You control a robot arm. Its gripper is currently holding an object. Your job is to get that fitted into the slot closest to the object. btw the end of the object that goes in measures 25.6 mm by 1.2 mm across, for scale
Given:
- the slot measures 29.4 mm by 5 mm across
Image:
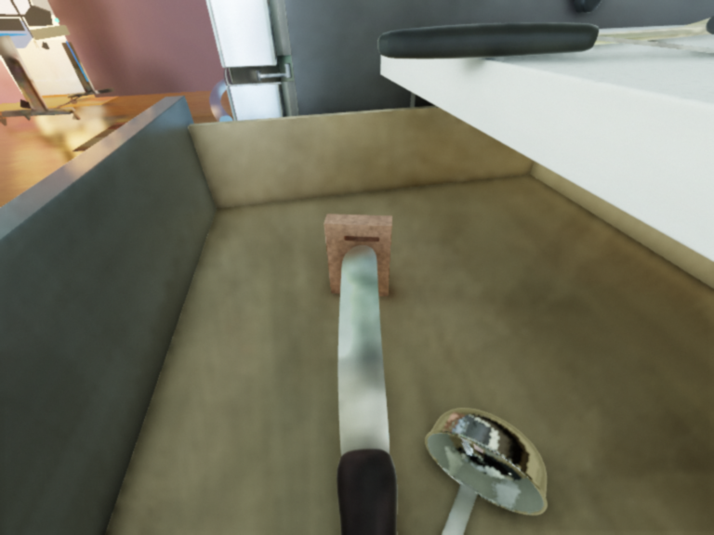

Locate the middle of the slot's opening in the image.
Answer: (361, 239)

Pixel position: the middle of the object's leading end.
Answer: (358, 245)

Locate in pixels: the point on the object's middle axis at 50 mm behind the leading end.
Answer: (359, 293)

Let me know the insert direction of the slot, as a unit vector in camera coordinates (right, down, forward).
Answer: [0.10, -0.63, 0.77]

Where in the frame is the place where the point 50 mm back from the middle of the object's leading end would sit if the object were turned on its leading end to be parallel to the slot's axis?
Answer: (351, 286)

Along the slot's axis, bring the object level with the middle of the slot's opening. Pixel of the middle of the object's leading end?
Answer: (359, 243)

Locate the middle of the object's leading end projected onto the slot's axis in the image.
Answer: (361, 241)

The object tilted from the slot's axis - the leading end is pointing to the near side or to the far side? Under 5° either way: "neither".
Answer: Near side

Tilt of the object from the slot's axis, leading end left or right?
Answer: Left

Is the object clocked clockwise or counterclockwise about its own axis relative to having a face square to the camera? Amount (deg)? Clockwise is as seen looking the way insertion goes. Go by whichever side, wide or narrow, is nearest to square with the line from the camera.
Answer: Counterclockwise, 14.9°

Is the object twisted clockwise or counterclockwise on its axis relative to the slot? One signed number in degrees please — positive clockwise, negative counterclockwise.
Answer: -14.1

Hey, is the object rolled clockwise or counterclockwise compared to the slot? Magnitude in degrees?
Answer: Counterclockwise, 14.1°

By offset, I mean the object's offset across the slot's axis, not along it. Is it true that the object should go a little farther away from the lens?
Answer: No
